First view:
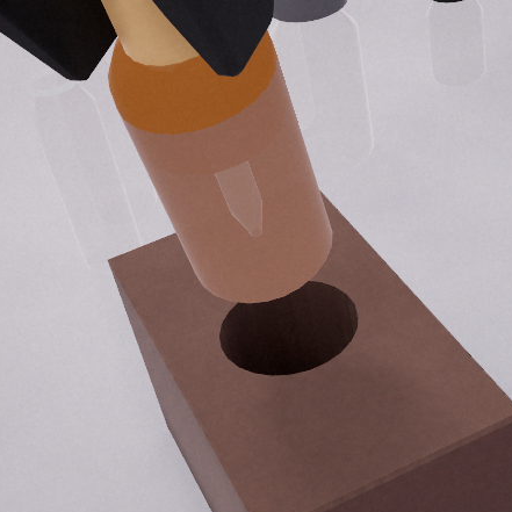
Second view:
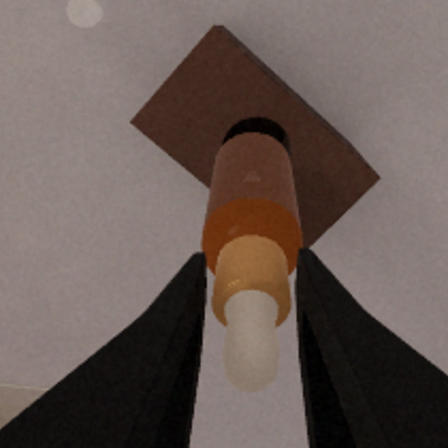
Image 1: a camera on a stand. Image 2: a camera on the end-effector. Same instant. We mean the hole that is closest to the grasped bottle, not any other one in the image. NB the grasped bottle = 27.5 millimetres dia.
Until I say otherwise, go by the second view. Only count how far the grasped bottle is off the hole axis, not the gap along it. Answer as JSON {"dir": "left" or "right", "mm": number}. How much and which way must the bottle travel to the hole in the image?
{"dir": "right", "mm": 1.7}
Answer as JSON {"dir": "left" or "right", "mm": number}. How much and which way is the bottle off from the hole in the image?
{"dir": "left", "mm": 1.7}
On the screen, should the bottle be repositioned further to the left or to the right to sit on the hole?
It should be repositioned further to the right.
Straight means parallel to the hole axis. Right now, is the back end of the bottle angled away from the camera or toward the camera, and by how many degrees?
Away from the camera, 10 degrees
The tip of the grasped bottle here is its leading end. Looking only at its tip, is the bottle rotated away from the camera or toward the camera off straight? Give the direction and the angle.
Toward the camera, 10°
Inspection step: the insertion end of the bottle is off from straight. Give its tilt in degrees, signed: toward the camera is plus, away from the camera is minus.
10°
